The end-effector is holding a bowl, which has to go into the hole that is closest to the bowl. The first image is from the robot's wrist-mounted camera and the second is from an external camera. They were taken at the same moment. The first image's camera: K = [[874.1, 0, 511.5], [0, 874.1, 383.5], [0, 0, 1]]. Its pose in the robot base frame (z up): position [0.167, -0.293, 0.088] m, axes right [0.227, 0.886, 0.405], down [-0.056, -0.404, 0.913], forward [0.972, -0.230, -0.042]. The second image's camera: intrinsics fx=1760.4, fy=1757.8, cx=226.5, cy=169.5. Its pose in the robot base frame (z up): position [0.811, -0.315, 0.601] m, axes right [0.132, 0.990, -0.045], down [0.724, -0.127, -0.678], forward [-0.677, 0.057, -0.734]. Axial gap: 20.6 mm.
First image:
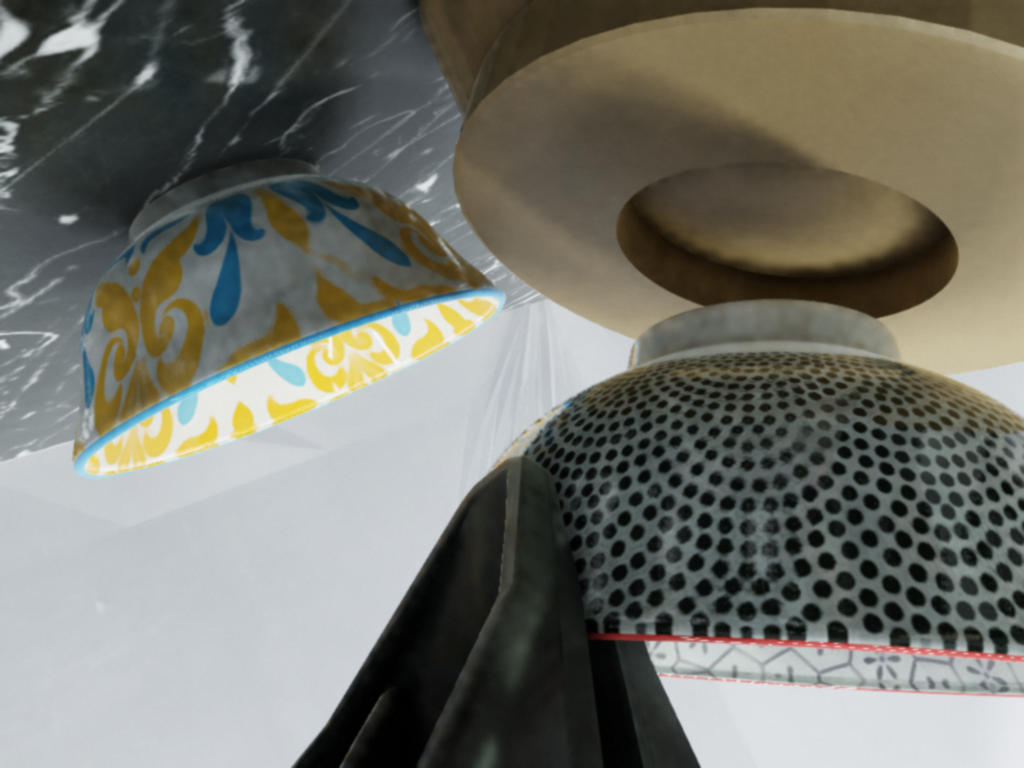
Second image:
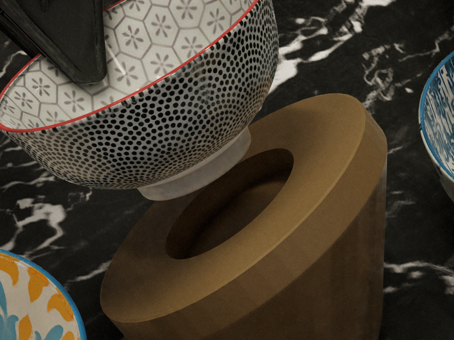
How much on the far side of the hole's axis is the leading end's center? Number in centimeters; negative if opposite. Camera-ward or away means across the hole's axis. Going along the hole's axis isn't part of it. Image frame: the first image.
0.03

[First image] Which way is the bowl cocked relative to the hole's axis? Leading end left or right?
left

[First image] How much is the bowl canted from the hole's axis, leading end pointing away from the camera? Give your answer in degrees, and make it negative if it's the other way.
1

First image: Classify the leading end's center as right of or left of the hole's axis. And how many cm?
0.02 cm left
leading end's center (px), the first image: (758, 352)
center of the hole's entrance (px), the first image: (776, 255)
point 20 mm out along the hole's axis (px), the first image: (760, 349)
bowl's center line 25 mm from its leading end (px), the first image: (762, 480)
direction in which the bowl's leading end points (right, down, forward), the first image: [0.07, -0.94, 0.34]
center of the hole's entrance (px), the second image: (228, 202)
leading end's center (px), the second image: (196, 165)
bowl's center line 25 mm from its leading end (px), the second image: (167, 113)
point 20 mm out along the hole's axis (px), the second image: (198, 166)
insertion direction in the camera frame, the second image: [0.60, 0.73, 0.33]
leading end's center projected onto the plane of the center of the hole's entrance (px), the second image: (228, 203)
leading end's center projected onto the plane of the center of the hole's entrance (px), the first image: (775, 256)

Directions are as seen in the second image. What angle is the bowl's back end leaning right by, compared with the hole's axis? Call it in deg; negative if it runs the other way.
10

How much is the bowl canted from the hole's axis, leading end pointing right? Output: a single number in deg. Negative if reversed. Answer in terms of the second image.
-10
